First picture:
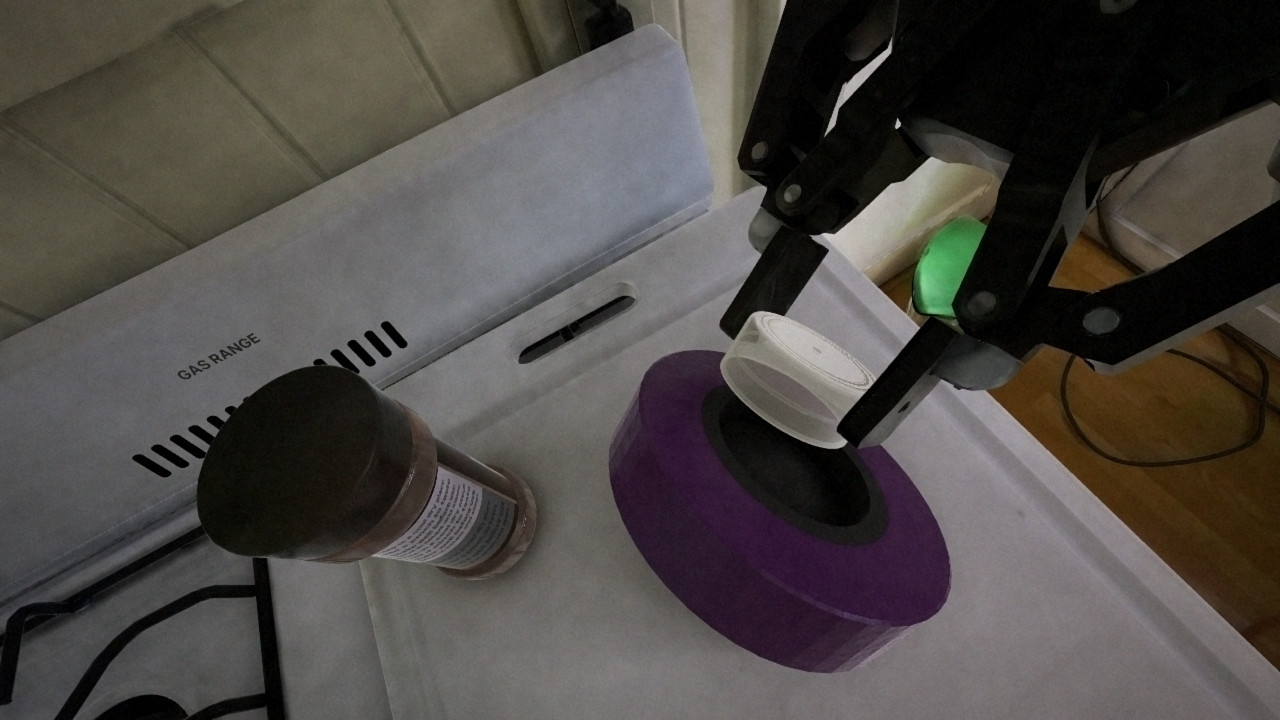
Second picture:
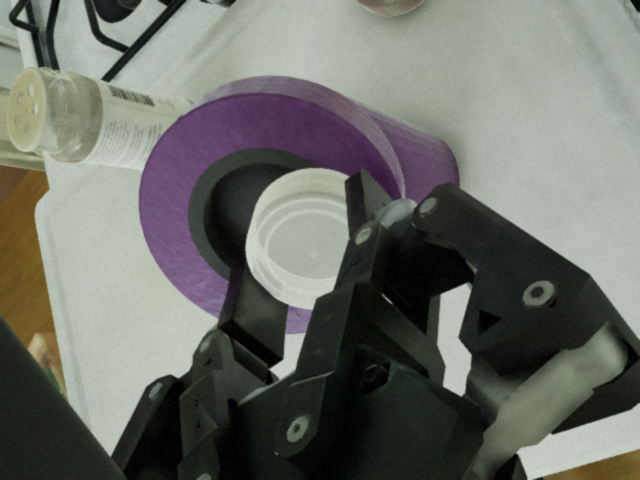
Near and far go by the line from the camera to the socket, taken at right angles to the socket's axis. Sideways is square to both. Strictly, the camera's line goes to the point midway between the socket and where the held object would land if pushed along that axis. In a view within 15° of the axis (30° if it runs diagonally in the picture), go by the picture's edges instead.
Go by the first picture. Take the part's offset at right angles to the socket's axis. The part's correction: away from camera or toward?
Toward the camera.
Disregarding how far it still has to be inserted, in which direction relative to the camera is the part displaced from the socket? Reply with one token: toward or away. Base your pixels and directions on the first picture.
away
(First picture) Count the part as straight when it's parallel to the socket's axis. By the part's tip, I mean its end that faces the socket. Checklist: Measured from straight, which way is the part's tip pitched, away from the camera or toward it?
The tip is pitched 4.3° toward the camera.
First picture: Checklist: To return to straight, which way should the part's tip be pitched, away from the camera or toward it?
The tip should be pitched 4.3° away from the camera.
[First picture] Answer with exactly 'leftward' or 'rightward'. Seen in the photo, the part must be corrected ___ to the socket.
rightward
